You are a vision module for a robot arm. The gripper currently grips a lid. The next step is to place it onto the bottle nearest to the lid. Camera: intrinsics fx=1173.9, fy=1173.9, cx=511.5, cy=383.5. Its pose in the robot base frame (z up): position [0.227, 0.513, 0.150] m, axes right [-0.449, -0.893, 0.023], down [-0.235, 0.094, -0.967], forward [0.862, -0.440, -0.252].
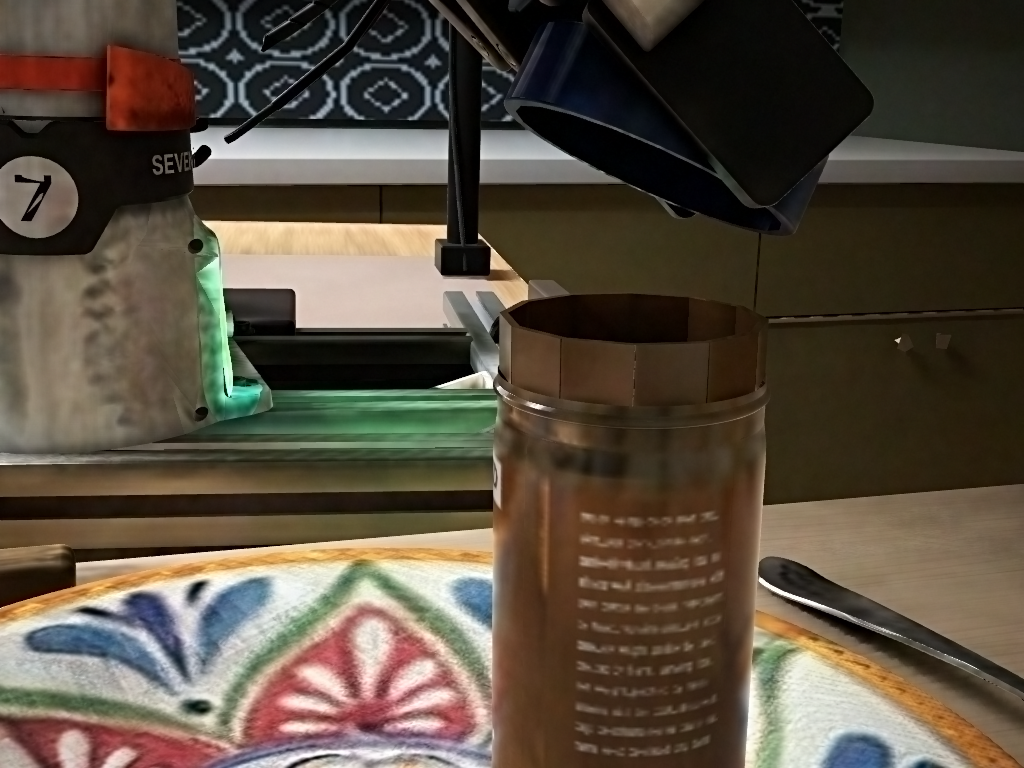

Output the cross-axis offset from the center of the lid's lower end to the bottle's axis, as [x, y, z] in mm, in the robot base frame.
[2.5, -0.3, 0.0]
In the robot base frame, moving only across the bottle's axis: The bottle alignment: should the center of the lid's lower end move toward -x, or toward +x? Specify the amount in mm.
2.5 mm +x
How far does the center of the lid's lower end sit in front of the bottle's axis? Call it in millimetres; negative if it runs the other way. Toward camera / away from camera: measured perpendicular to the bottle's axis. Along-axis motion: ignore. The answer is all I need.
2.2
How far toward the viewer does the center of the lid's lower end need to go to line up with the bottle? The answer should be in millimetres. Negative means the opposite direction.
-2.2
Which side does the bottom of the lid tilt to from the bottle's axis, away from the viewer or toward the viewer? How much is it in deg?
13° toward
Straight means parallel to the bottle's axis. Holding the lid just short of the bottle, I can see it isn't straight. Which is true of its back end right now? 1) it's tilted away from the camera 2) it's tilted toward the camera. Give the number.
1
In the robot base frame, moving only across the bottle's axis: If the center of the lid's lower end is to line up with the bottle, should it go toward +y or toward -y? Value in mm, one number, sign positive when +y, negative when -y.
-0.3
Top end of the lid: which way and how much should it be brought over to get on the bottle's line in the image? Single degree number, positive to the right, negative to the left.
-22°
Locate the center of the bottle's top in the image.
(633, 314)
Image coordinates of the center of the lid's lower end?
(647, 170)
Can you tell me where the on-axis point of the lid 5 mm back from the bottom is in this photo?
(660, 141)
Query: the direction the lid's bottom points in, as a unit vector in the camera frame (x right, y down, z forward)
[-0.41, 0.91, 0.06]
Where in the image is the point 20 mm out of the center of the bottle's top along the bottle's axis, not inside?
(639, 193)
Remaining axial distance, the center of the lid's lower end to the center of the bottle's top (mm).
23.9 mm
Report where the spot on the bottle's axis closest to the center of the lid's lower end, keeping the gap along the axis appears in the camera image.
(640, 169)
